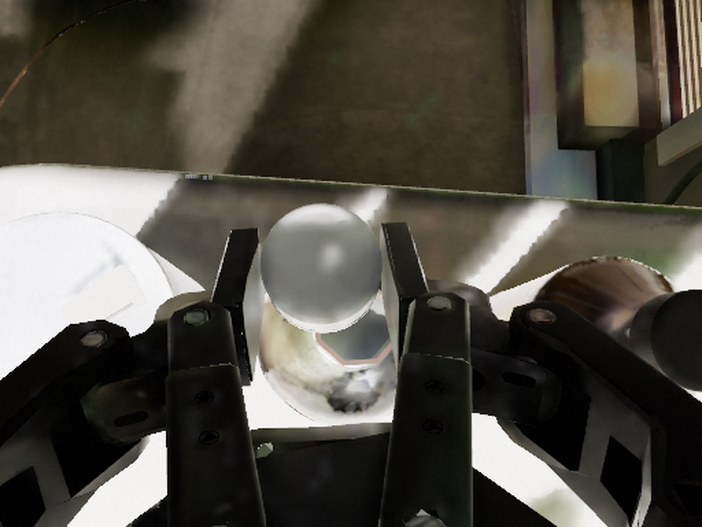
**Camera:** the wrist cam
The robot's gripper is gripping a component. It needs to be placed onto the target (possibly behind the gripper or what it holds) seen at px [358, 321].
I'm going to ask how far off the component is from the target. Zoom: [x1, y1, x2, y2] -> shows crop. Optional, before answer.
[190, 170, 510, 490]
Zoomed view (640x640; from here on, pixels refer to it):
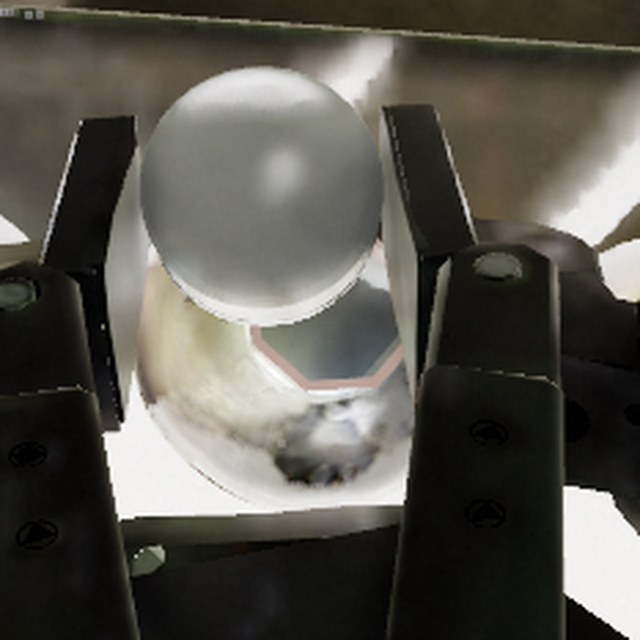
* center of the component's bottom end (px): [265, 210]
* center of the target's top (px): [335, 301]
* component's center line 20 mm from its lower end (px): [264, 185]
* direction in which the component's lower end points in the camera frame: [-0.04, 0.16, 0.99]
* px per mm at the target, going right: 7.2

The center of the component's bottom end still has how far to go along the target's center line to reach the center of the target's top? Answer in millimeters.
Unclear from nearly end-on: probably 0 to 10 mm. A look from the side would settle it.
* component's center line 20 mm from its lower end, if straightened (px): [267, 187]
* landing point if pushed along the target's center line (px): [264, 216]

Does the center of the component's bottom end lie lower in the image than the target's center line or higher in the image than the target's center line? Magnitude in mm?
higher, 12 mm

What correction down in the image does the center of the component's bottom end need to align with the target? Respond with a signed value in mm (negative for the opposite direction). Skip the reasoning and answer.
12

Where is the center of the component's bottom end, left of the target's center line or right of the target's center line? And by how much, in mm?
left, 10 mm

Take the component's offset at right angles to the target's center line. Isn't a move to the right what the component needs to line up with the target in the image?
Yes
